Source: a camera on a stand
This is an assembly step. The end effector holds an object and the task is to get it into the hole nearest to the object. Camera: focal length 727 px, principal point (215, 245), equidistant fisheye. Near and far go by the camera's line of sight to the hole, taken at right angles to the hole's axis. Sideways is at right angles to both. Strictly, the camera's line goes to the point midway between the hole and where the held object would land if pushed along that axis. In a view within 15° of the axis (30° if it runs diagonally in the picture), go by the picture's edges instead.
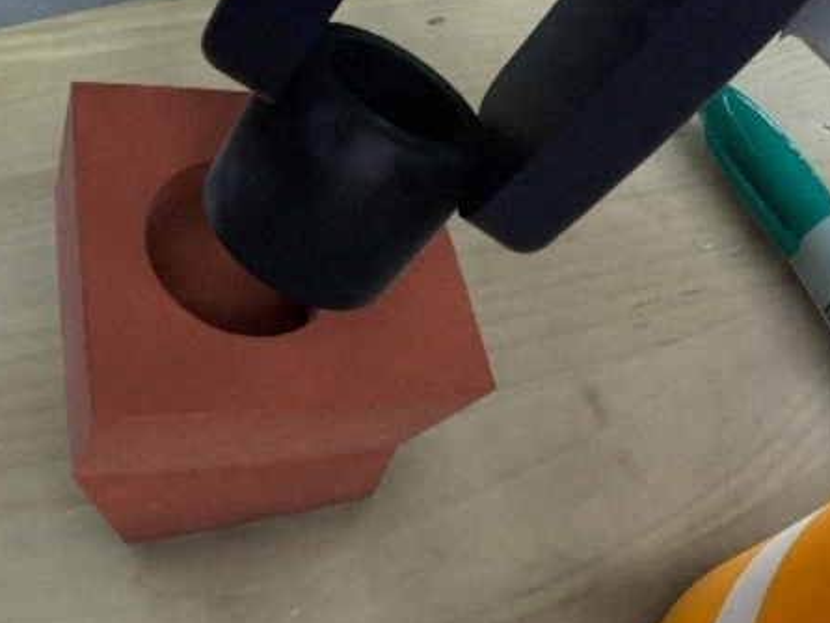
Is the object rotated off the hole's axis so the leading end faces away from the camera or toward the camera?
toward
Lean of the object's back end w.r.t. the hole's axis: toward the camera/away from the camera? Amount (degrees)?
16 degrees away
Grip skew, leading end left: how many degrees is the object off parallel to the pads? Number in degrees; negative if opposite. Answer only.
-1
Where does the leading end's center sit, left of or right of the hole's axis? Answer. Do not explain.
right
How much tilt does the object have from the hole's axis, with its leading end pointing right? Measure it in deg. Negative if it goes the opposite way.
-1
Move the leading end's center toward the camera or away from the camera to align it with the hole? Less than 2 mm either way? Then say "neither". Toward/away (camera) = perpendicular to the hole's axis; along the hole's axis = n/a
away
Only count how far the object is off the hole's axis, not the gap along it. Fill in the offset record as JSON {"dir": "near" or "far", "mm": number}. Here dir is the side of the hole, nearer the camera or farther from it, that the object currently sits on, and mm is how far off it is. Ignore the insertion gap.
{"dir": "near", "mm": 4.6}
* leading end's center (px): (302, 225)
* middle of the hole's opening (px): (246, 242)
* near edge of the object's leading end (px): (266, 287)
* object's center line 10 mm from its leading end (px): (355, 149)
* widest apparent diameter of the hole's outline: 206 px
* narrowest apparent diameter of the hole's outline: 168 px
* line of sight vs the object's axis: 54 degrees
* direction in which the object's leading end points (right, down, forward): [-0.40, 0.65, 0.65]
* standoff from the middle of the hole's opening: 13.8 mm
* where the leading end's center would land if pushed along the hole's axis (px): (257, 289)
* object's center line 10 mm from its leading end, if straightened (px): (344, 164)
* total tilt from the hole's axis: 16 degrees
